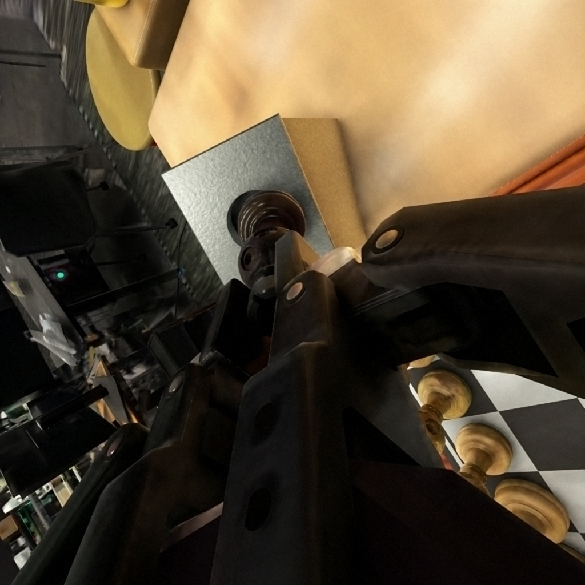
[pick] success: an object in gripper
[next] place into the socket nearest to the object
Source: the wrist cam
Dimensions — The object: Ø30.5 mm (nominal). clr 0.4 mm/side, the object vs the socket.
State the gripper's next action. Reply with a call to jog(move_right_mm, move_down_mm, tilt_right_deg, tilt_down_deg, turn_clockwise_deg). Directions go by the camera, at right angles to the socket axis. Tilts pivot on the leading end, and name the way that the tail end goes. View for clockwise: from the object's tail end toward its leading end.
jog(-6.6, 2.2, -5, -7, 0)
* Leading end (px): (271, 221)
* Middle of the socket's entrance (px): (258, 222)
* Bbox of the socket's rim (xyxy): [226, 189, 290, 253]
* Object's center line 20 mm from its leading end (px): (272, 237)
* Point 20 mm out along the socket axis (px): (254, 232)
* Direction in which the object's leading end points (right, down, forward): [-0.08, -0.51, 0.86]
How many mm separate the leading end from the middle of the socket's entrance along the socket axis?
Hard to tell from nearly end-on: about 2 to 20 mm. A side view would settle it.
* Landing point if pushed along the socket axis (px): (272, 218)
